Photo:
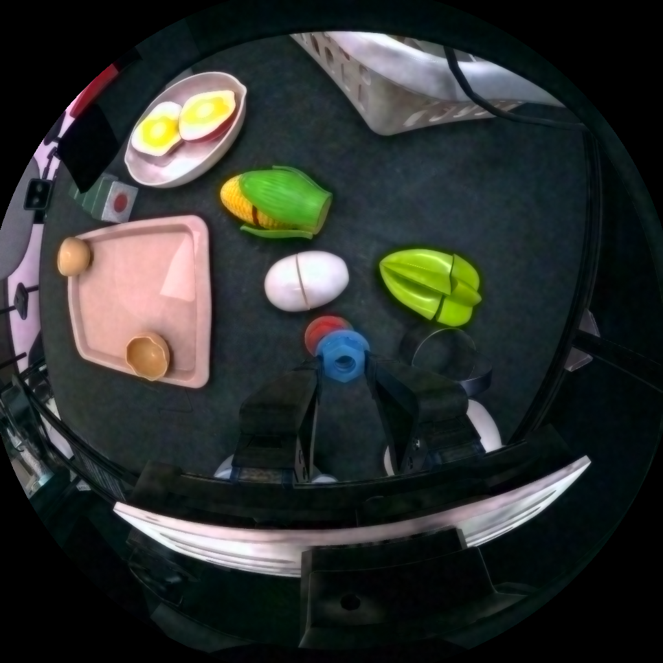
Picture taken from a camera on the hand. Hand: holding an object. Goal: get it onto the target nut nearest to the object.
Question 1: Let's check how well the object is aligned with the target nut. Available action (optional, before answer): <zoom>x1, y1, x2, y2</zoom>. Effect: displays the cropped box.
<zoom>280, 300, 380, 400</zoom>
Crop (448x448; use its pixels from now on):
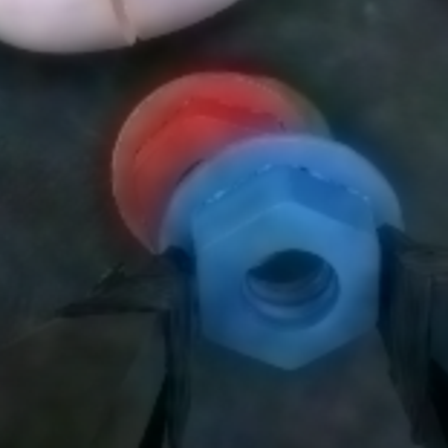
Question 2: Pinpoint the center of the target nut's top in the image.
[218, 198]
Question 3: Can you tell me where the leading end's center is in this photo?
[281, 239]
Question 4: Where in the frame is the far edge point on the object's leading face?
[288, 336]
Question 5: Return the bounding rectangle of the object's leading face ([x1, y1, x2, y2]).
[159, 130, 401, 336]
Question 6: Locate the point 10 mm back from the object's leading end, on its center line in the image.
[287, 278]
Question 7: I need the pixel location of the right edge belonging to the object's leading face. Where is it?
[402, 226]
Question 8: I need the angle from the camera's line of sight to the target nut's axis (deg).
18
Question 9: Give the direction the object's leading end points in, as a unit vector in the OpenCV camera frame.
[-0.04, -0.44, 0.89]
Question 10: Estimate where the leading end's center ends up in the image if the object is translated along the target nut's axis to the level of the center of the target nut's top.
[276, 209]
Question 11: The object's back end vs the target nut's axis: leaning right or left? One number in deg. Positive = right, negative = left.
0
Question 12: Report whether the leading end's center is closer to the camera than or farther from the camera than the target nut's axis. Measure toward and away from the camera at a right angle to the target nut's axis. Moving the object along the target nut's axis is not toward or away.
Farther
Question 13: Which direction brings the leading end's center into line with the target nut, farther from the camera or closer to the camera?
Closer
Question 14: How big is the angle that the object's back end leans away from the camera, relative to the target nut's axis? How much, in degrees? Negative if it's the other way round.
11
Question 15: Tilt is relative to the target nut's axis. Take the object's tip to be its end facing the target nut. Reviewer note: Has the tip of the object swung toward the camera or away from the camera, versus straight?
The tip has swung 11° toward the camera.
